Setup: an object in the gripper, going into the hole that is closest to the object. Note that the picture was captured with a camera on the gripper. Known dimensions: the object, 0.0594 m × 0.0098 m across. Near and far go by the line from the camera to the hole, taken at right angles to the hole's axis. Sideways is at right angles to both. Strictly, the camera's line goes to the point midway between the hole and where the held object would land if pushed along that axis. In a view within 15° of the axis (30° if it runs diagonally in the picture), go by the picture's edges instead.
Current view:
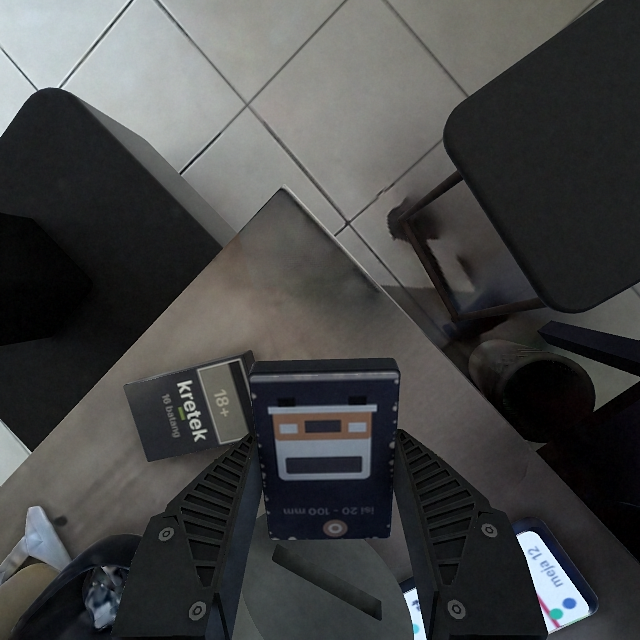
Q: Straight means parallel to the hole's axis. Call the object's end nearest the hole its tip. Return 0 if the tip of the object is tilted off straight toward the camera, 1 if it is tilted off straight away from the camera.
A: 1

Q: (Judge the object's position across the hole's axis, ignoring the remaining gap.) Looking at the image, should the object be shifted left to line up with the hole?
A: No

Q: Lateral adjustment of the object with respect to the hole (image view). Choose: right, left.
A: Right

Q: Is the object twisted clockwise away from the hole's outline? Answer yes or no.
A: No

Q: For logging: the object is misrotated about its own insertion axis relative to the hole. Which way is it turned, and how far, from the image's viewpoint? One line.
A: counterclockwise 11 degrees

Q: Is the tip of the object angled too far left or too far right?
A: Too far right
